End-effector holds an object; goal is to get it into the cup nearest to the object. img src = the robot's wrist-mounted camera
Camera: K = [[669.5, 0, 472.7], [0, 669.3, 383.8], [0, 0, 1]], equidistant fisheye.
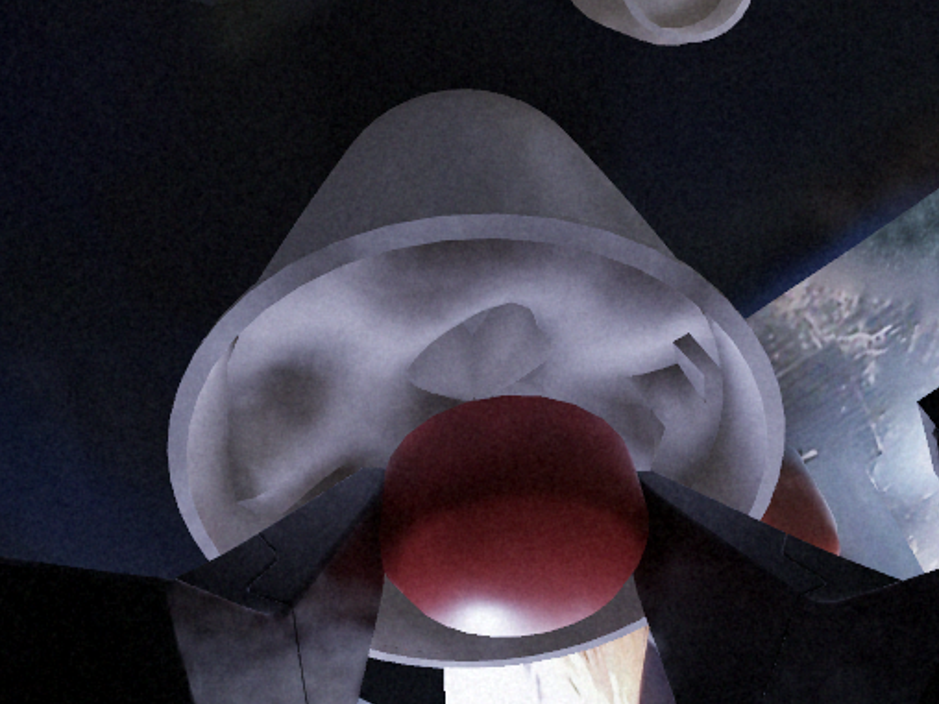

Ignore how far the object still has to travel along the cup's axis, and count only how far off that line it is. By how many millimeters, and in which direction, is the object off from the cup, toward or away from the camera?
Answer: 8.4 mm toward the camera

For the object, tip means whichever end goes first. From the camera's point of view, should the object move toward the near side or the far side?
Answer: Toward the far side.

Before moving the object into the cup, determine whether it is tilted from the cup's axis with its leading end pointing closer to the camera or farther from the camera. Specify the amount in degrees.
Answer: 0.8° closer
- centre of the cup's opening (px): (480, 514)
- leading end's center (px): (509, 494)
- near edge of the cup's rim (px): (452, 239)
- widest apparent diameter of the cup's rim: 579 px
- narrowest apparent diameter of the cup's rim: 422 px
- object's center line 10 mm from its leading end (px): (513, 541)
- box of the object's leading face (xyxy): [382, 395, 634, 569]
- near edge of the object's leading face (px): (503, 395)
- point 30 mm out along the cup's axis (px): (489, 662)
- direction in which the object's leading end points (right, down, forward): [-0.03, -0.61, 0.79]
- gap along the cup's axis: 3.6 mm
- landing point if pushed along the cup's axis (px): (508, 479)
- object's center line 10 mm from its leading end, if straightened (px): (514, 540)
